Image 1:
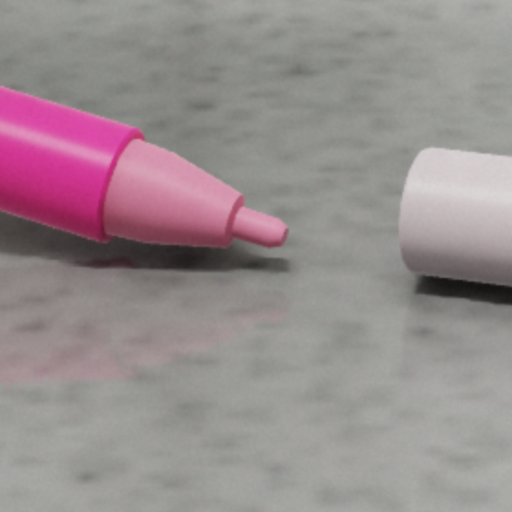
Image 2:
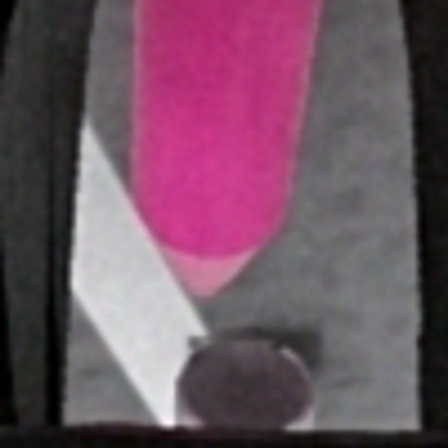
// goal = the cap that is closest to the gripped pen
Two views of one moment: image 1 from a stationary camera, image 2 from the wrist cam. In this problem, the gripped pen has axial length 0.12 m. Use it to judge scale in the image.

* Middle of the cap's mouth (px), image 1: [420, 210]
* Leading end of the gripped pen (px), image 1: [284, 236]
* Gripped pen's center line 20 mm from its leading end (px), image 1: [141, 192]
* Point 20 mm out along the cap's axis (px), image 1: [275, 192]
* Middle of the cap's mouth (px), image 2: [245, 389]
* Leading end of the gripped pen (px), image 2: [201, 286]
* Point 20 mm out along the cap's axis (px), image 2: [253, 291]
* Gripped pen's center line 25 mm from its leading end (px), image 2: [210, 183]
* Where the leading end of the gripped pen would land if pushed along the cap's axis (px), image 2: [197, 368]
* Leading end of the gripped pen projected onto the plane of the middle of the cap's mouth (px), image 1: [408, 252]
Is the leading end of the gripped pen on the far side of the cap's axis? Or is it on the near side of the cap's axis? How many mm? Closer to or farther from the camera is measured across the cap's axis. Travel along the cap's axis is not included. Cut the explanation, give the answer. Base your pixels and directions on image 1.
3 mm to the near side
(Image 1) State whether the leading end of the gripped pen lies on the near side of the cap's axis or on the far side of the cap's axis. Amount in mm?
3 mm to the near side
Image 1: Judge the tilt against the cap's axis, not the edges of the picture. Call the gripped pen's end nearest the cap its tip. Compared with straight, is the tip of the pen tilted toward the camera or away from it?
The tip is tilted 7° away from the camera.
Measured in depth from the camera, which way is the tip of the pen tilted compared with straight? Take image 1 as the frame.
Away from the camera
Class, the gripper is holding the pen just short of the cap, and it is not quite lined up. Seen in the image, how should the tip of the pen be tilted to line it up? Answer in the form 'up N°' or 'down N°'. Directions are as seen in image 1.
up 10°
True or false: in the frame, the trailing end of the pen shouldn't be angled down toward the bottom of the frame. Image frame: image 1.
False
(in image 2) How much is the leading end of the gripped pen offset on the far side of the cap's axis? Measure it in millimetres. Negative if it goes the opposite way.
3
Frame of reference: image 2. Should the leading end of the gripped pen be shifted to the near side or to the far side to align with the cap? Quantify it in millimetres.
3 mm to the near side
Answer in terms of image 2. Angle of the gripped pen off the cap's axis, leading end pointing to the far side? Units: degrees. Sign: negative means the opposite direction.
12
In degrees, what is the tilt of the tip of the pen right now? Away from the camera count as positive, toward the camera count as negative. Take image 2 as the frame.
+12°
